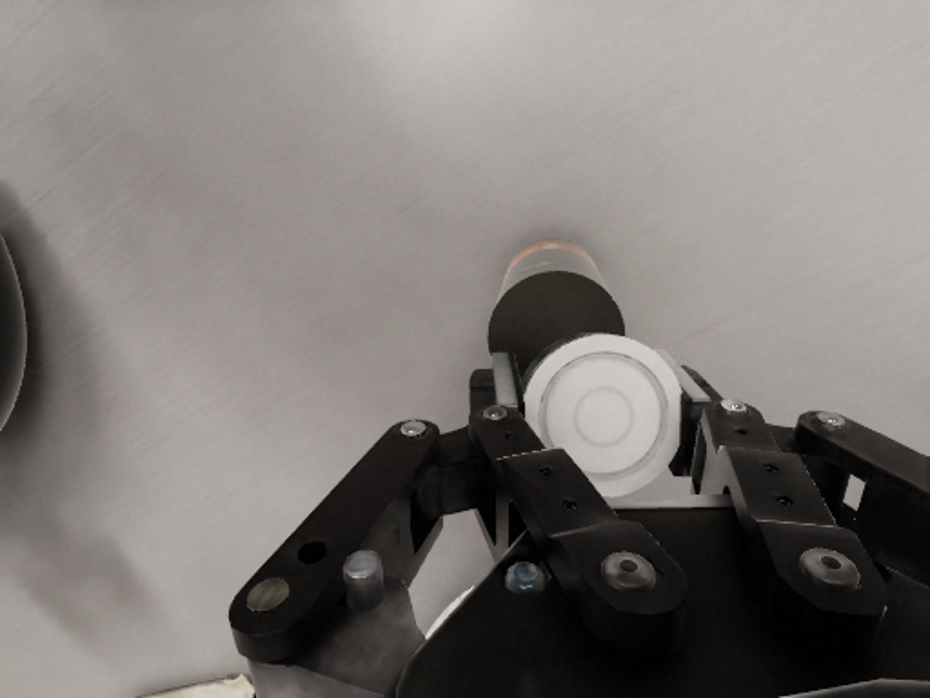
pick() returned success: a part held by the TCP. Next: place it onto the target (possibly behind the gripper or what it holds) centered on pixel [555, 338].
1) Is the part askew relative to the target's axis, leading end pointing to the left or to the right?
left

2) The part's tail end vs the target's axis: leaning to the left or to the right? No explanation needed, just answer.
right

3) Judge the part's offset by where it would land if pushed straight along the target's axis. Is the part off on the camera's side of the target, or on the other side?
the other side

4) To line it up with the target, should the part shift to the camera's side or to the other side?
the camera's side

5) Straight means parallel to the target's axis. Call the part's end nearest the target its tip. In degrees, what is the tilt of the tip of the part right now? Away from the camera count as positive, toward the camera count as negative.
+12°
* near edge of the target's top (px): (545, 271)
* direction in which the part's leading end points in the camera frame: [-0.02, -0.07, 1.00]
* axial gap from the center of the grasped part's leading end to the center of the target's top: 20.0 mm
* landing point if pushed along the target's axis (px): (585, 381)
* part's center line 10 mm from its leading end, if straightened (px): (594, 424)
